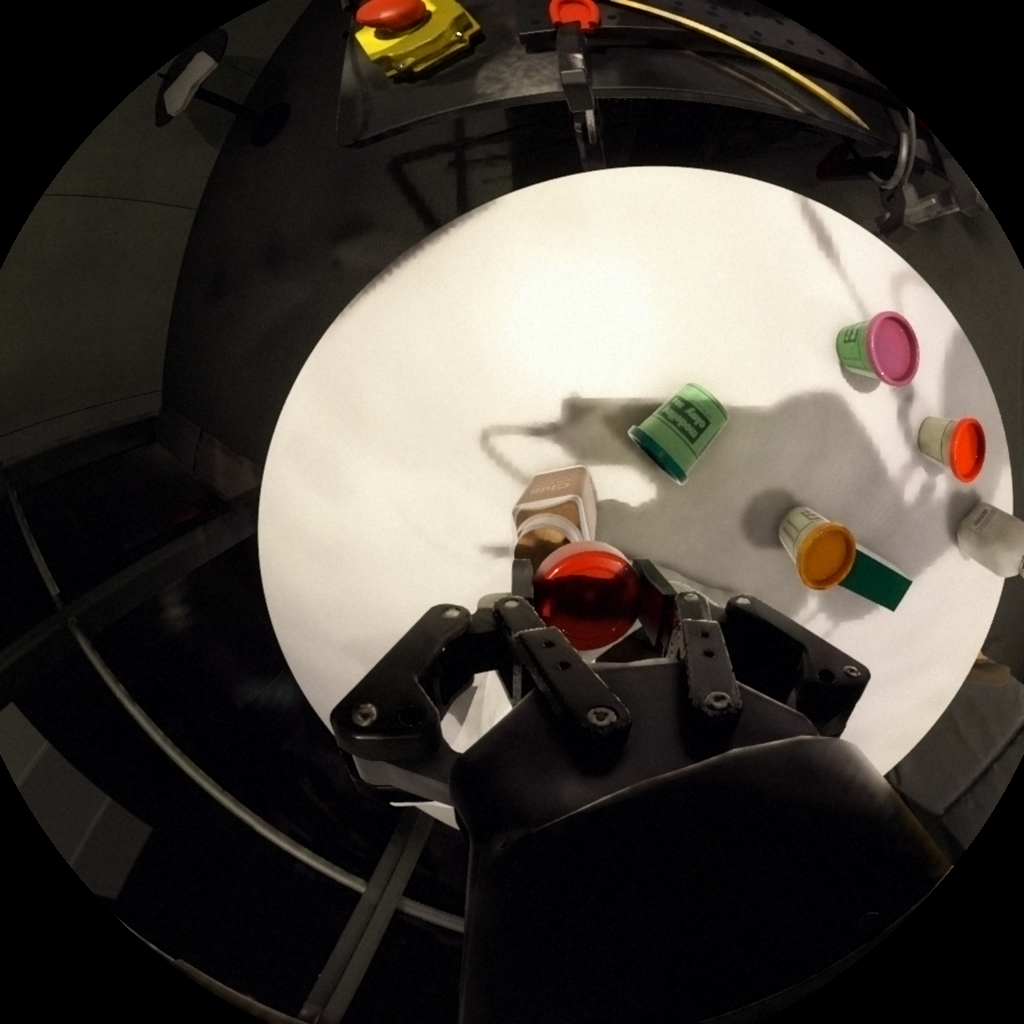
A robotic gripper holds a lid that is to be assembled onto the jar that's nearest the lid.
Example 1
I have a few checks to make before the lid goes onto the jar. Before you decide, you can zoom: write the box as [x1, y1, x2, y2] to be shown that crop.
[420, 400, 710, 690]
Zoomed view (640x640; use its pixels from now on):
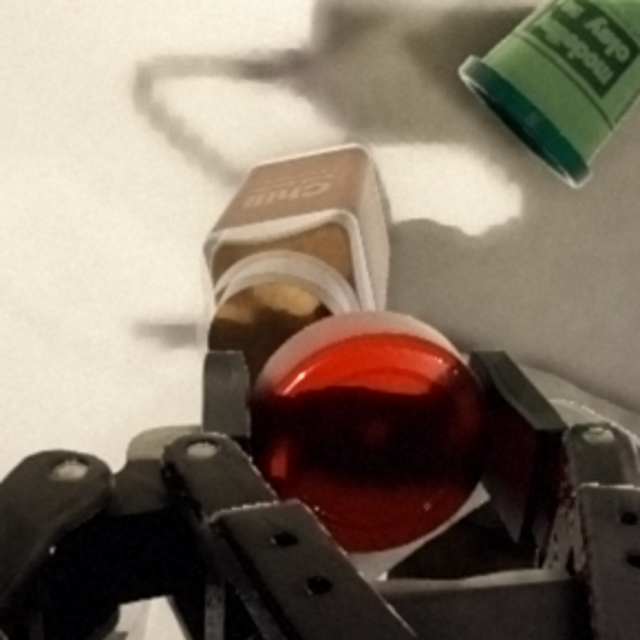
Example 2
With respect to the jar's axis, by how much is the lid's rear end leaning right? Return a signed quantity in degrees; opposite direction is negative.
11.7
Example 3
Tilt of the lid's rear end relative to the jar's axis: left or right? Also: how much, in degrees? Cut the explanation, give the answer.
11.7° right
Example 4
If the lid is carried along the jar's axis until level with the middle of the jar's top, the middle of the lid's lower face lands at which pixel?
(372, 337)
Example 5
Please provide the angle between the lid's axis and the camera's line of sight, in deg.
25.6
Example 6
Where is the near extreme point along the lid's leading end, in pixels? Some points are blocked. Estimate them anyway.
(385, 308)
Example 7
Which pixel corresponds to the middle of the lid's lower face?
(361, 419)
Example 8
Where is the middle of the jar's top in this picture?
(275, 347)
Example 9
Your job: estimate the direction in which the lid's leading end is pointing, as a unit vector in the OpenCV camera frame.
[0.00, -0.21, 0.98]
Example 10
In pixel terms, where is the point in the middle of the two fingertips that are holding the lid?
(354, 393)
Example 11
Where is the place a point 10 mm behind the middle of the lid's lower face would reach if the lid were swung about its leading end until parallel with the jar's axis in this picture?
(358, 447)
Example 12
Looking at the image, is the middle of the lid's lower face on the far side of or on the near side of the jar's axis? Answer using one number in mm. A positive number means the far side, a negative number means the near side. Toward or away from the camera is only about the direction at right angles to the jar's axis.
-8.3
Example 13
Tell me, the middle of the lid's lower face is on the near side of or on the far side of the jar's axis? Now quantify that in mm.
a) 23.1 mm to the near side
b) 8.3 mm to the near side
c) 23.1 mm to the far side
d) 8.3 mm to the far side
b
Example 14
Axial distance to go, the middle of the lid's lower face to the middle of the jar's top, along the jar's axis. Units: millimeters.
36.2 mm
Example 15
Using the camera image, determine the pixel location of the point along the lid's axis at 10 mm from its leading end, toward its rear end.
(371, 440)
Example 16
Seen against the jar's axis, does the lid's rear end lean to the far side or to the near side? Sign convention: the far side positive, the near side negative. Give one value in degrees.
-10.6
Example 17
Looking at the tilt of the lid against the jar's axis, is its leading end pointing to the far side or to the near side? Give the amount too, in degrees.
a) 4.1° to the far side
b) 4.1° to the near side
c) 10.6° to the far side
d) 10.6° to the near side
c
